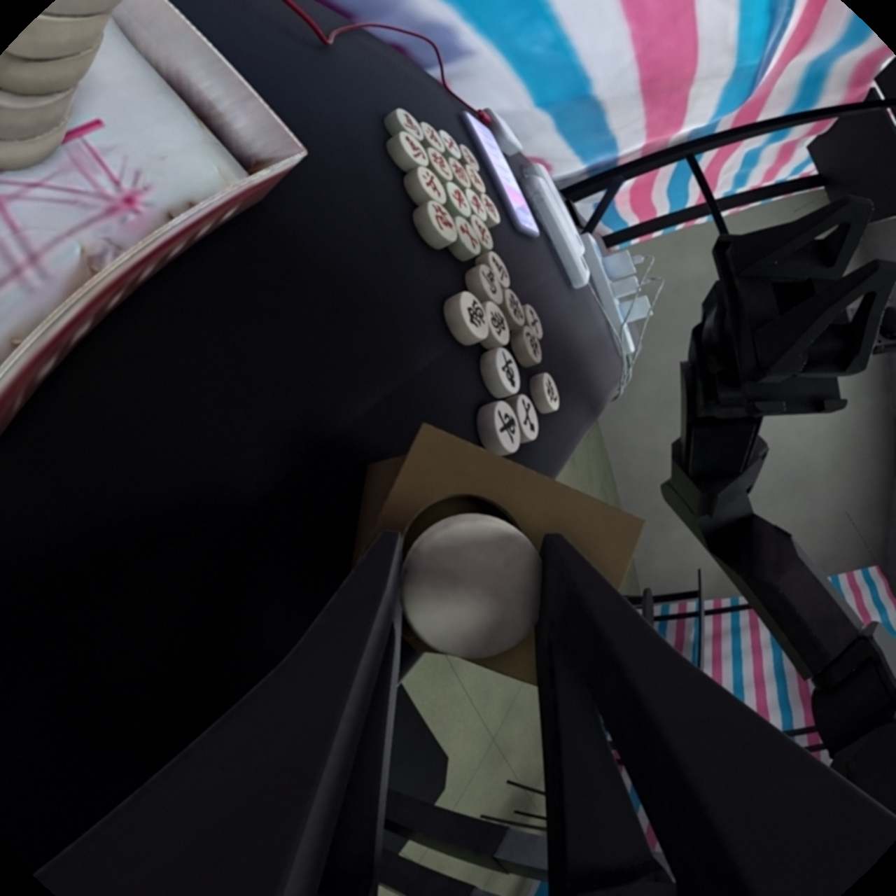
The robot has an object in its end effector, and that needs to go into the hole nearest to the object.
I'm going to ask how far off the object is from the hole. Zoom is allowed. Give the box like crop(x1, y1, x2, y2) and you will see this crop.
crop(360, 450, 620, 710)
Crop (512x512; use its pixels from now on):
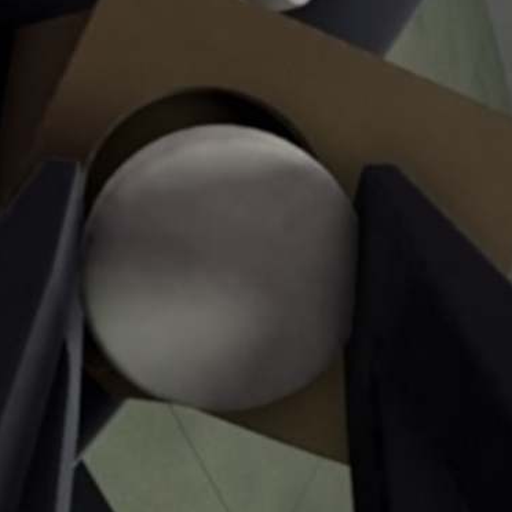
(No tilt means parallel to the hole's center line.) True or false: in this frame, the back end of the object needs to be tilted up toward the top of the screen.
True
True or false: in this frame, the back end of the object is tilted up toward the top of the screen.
False
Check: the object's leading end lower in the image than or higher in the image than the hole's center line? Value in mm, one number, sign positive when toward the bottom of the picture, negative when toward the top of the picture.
3.8
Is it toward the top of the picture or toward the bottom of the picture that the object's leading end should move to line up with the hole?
Up
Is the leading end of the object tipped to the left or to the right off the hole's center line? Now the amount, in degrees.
1° left
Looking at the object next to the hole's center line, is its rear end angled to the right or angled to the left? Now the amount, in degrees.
1° right
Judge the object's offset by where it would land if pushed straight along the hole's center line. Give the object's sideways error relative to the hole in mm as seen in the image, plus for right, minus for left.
+1.4 mm
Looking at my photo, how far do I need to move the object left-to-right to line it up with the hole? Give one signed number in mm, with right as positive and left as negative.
-1.4 mm
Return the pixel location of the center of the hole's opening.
(202, 213)
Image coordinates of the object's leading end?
(217, 253)
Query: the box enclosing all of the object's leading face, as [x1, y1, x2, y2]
[87, 124, 344, 372]
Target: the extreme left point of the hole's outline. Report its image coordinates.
(74, 212)
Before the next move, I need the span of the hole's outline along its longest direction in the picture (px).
255
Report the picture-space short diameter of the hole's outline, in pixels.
250
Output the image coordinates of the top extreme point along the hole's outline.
(202, 85)
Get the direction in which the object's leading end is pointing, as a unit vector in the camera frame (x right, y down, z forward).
[-0.01, 0.07, 1.00]
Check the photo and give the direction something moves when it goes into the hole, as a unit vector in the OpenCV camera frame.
[0.01, 0.20, 0.98]
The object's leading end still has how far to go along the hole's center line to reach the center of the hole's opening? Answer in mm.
Unclear when looking along the axis: probably 0 to 10 mm. A side view would settle it.
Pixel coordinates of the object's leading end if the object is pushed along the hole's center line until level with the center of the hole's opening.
(215, 248)
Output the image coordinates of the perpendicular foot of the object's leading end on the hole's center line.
(203, 215)
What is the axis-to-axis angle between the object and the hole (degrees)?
8
